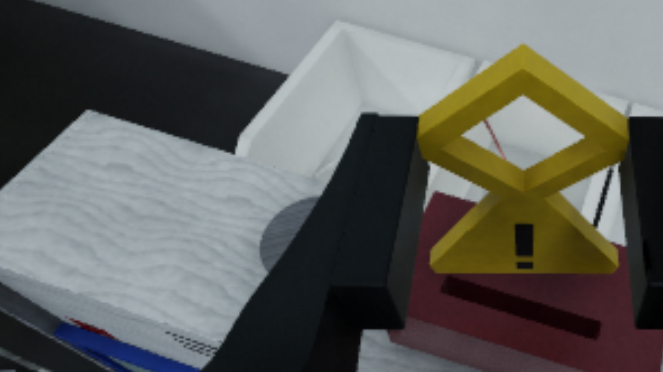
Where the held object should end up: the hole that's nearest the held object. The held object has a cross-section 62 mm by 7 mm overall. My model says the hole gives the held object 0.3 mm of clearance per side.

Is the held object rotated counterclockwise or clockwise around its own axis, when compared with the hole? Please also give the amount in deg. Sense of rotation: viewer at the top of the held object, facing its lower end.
counterclockwise, 16°
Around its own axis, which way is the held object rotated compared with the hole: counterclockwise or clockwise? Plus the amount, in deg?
counterclockwise, 16°
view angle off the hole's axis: 22°
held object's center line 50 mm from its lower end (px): (524, 187)
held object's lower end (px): (524, 264)
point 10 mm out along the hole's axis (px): (521, 296)
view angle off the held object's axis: 24°
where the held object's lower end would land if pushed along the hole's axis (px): (520, 300)
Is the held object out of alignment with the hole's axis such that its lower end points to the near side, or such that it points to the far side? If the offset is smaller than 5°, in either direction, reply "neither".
neither
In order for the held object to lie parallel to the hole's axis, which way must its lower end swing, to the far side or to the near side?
near side
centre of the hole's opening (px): (520, 307)
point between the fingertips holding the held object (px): (523, 142)
